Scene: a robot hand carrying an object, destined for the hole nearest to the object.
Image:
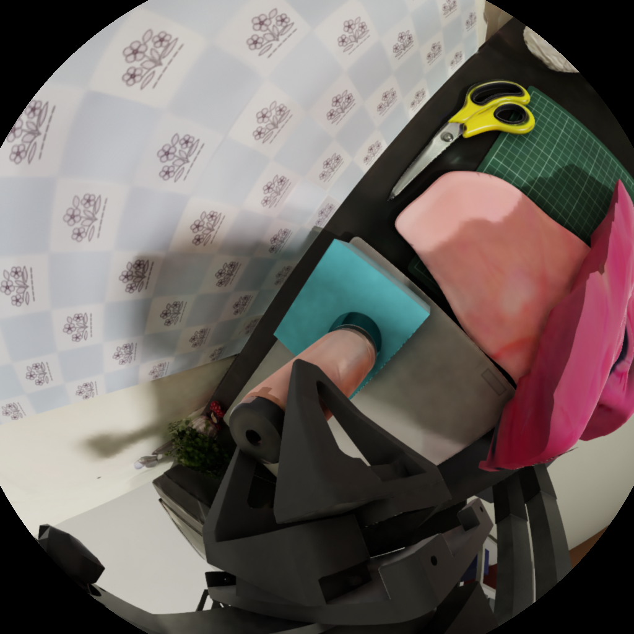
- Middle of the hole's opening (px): [353, 340]
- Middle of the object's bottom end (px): [349, 351]
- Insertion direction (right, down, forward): [0.45, -0.17, 0.88]
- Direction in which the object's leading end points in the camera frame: [0.43, -0.17, 0.88]
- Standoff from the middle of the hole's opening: 6.5 mm
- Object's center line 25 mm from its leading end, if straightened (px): [338, 361]
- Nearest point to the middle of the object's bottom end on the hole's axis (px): [351, 342]
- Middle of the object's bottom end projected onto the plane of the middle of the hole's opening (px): [352, 349]
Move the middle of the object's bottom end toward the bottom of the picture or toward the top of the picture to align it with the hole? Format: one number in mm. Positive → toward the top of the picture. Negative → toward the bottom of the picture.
+8.0
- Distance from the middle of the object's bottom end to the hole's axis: 8.0 mm
